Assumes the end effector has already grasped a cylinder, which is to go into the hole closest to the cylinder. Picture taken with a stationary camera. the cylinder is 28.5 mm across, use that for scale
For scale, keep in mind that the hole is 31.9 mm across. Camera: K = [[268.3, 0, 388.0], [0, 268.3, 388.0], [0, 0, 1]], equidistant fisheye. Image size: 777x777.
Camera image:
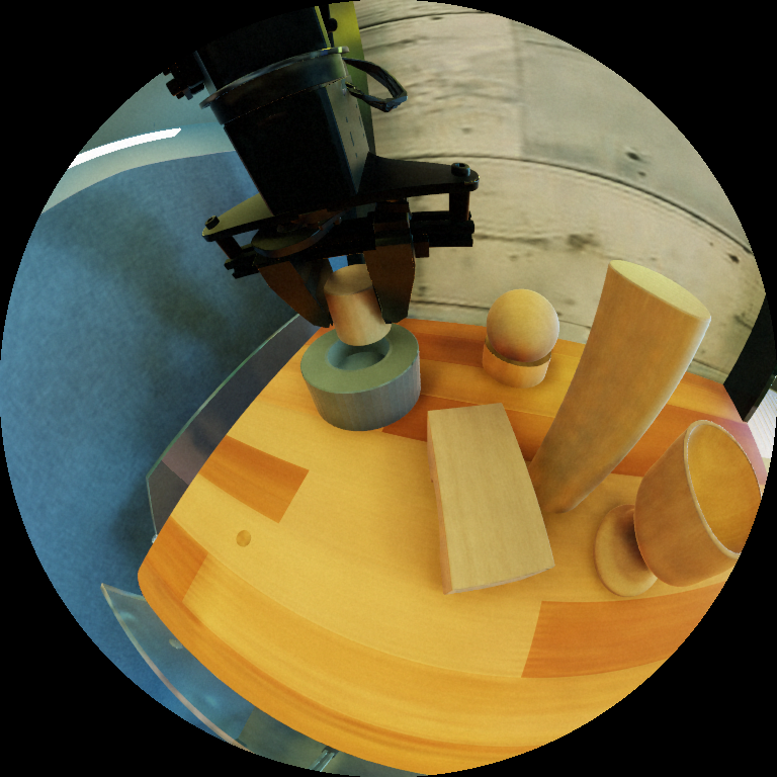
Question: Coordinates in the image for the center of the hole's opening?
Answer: (357, 350)
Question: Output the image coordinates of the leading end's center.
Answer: (363, 326)
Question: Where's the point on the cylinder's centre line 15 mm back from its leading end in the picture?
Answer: (358, 303)
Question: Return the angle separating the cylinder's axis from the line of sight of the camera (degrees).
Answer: 52
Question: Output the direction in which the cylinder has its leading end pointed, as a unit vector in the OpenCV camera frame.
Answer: [0.13, 0.60, 0.79]
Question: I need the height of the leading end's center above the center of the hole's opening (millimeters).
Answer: 7.5
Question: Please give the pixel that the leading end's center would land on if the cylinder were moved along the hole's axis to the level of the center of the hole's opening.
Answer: (366, 338)
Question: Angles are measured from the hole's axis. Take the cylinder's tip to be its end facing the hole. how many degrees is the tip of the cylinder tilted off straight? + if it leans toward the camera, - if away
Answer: -9°
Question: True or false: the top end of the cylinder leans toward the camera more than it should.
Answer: True
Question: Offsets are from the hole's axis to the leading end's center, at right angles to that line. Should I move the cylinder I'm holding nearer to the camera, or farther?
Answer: I should move it nearer.
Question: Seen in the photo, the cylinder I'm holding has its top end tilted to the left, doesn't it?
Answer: Yes
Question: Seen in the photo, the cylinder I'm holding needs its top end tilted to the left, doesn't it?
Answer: No
